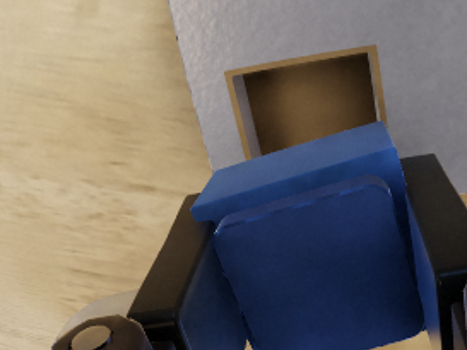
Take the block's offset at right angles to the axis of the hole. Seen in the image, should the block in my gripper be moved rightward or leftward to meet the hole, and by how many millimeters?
Leftward, 2 mm

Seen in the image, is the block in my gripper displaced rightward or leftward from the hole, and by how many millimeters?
Rightward, 2 mm

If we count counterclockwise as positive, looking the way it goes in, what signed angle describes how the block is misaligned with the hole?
7.3°

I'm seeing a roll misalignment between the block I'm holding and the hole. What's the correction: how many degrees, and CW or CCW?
7.3° CW

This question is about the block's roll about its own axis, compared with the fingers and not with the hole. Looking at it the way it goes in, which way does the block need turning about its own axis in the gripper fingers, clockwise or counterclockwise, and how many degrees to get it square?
6.9° clockwise

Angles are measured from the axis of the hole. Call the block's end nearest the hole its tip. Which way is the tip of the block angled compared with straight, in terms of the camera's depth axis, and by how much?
Away from the camera, 8.8°

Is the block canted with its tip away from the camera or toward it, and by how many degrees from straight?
Tip away from the camera, 8.8°

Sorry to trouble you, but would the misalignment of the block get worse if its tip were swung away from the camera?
Yes

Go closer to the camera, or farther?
Closer.

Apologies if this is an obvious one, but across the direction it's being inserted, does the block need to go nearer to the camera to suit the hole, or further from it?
nearer

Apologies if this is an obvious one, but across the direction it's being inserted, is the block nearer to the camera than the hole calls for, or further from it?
further
